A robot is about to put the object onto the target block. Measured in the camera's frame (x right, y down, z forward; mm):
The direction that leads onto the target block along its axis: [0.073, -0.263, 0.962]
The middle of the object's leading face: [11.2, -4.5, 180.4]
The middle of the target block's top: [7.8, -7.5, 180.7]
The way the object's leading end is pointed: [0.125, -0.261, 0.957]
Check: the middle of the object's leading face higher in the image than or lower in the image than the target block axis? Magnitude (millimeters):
lower, 2.8 mm

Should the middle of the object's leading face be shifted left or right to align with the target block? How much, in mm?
left, 3.4 mm

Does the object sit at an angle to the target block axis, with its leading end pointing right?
yes
